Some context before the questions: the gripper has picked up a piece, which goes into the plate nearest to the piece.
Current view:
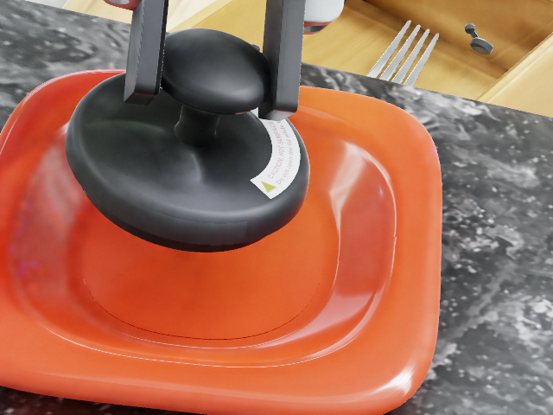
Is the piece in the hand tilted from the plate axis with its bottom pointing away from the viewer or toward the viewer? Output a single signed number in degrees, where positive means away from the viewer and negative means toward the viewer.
-1

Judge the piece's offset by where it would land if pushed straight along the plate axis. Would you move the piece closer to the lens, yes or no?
No

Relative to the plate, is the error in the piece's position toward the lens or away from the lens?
Toward the lens

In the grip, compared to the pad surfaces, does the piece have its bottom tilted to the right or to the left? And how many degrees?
0 degrees

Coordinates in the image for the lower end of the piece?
(183,176)

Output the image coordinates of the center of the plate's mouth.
(205,215)

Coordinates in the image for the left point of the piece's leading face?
(76,158)

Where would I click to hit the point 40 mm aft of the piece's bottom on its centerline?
(211,73)

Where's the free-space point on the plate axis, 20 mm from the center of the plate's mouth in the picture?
(205,168)

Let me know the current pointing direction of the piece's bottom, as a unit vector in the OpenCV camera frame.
[-0.24, 0.73, 0.64]

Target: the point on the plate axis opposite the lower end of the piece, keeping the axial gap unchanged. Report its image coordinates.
(205,173)

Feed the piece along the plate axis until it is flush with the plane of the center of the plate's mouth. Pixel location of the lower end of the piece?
(183,218)
